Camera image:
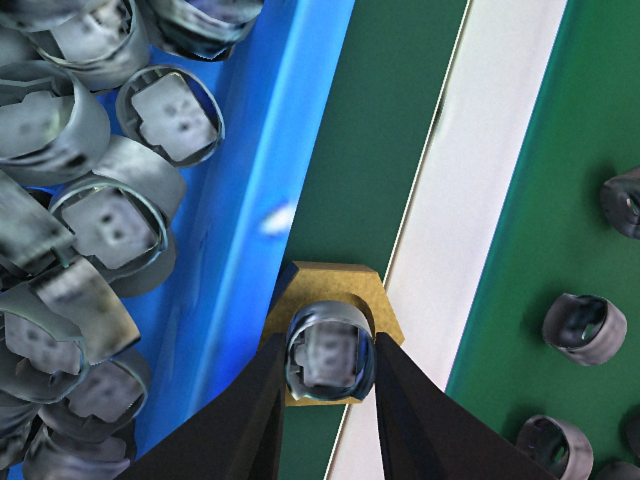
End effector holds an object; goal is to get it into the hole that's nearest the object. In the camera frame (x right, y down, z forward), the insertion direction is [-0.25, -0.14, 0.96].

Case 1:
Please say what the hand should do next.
Swing the object's tail end 12 degrees right and 5 degrees up in the image, pivoting on its leading end. Shift the object 4.6 mm right and 3.6 mm down in the image. Then guide it straight in.
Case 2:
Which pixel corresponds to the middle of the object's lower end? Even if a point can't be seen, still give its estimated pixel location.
[328, 343]
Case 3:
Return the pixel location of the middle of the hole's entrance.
[332, 339]
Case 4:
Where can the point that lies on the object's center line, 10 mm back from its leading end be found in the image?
[330, 361]
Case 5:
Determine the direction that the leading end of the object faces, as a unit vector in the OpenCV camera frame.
[-0.04, -0.23, 0.97]
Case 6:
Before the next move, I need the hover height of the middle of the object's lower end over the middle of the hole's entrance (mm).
11.6 mm
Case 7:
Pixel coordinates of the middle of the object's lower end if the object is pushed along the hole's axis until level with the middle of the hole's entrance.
[318, 330]
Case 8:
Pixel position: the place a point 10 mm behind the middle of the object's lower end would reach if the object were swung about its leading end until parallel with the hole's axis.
[337, 357]
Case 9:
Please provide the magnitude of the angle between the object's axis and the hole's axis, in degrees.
13 degrees
